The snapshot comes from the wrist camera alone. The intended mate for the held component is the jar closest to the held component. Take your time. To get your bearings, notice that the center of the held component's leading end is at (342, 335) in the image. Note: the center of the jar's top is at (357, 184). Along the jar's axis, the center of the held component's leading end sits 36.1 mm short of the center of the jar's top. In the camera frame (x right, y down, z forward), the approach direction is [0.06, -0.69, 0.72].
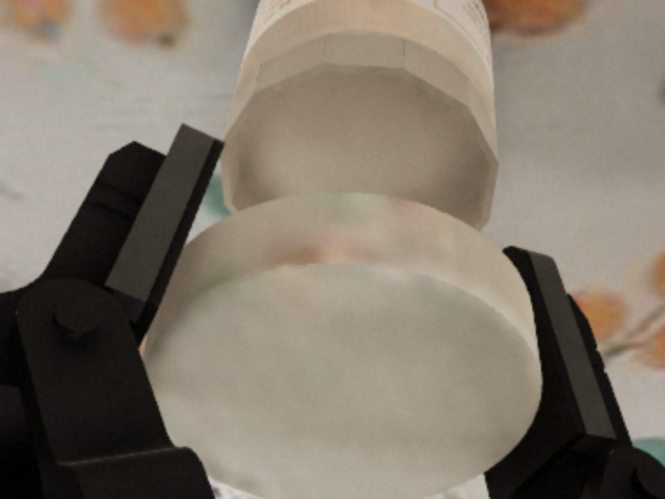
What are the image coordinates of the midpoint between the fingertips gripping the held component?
(349, 237)
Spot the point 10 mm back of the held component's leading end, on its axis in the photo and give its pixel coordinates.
(341, 389)
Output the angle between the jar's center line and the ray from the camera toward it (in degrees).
39
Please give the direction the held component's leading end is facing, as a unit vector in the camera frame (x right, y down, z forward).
[0.00, -0.71, 0.70]
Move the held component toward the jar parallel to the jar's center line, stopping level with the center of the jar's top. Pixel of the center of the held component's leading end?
(358, 181)
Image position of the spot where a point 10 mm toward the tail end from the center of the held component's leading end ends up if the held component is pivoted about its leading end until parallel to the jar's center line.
(337, 388)
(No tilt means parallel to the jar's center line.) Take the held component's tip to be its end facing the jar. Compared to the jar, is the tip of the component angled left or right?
Left.
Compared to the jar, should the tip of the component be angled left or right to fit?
Right.
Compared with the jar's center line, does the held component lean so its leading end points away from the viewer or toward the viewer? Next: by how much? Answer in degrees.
1° toward
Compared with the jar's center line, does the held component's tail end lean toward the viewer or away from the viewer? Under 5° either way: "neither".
neither
